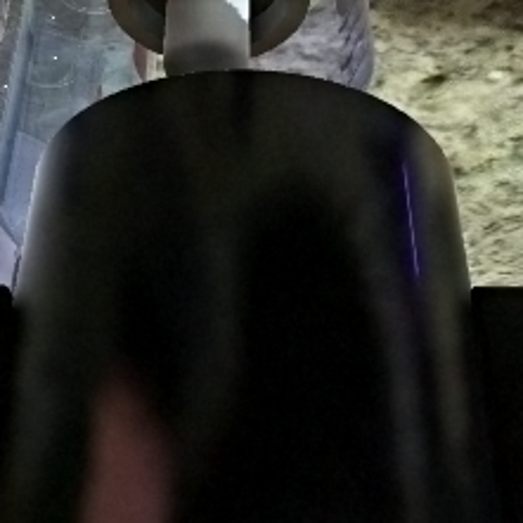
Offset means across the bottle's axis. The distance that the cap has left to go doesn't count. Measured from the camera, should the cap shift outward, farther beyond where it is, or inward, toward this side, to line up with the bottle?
Inward

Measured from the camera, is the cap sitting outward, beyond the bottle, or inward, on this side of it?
Outward

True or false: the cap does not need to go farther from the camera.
True

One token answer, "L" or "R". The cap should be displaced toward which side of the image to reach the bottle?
L

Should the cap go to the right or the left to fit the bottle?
It should go to the left.
